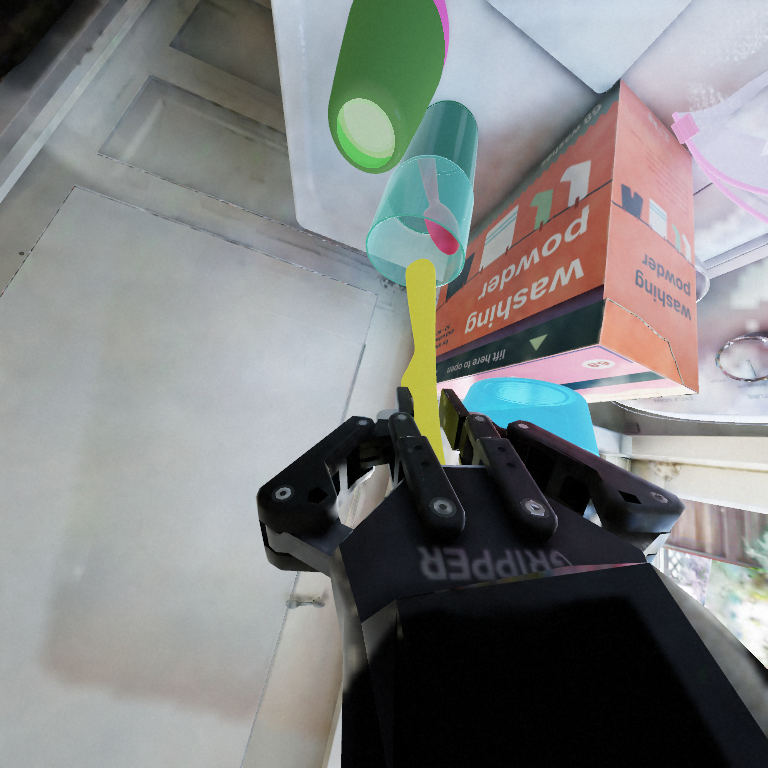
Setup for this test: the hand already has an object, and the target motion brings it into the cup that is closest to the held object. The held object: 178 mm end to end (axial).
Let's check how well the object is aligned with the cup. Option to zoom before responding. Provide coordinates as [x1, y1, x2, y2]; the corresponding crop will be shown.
[350, 160, 530, 340]
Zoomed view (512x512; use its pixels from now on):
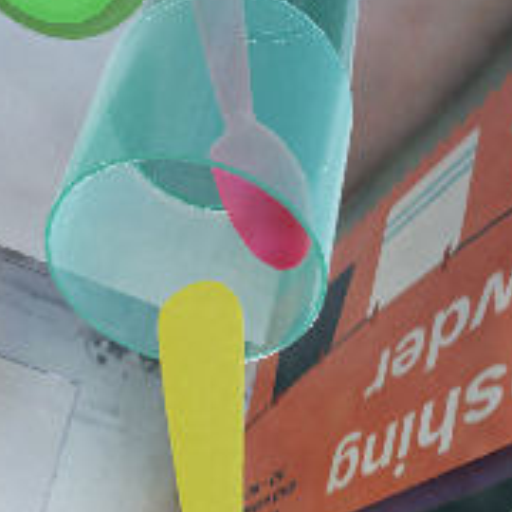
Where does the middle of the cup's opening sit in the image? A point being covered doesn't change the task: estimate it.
(181, 277)
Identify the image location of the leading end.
(204, 282)
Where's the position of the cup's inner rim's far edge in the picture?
(162, 357)
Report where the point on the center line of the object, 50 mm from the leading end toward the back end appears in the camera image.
(207, 412)
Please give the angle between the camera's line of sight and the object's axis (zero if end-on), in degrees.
41°
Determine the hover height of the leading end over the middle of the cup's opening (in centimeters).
0.20 cm
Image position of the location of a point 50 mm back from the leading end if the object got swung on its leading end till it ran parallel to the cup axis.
(167, 427)
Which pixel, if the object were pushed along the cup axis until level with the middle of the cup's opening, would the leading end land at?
(205, 277)
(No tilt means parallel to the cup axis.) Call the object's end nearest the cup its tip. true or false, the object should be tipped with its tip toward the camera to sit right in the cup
true
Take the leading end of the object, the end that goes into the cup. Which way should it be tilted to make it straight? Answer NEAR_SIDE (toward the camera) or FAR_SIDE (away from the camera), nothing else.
NEAR_SIDE
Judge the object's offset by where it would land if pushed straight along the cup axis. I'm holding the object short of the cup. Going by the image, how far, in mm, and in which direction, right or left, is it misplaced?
7.2 mm, right
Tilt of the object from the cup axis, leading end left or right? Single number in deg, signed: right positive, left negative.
-11
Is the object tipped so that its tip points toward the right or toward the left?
Its tip points toward the left.
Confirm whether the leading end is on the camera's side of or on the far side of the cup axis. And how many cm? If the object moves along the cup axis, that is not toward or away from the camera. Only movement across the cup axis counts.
camera's side, 0.26 cm
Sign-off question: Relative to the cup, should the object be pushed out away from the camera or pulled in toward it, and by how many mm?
Out away from the camera, 2.6 mm
